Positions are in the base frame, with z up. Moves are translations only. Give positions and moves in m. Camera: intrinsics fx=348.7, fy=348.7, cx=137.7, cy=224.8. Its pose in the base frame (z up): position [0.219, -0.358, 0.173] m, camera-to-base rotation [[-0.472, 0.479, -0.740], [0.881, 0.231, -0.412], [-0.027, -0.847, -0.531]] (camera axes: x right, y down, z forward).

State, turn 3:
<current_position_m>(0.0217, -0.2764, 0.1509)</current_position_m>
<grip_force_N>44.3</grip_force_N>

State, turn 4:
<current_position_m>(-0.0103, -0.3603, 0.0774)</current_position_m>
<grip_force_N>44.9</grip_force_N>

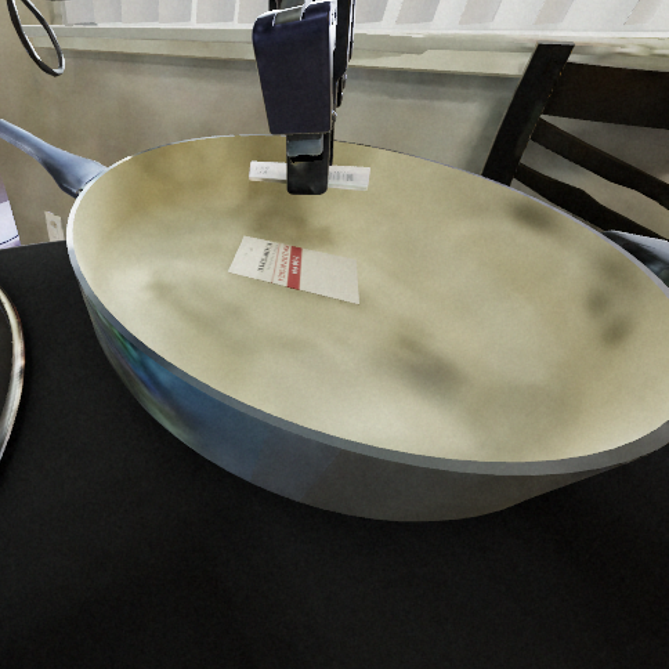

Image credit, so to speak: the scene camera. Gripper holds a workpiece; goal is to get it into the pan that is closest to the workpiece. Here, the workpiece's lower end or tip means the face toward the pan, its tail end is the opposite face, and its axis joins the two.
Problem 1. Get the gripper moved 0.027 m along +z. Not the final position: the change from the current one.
(0.0000, 0.0000, 0.0270)
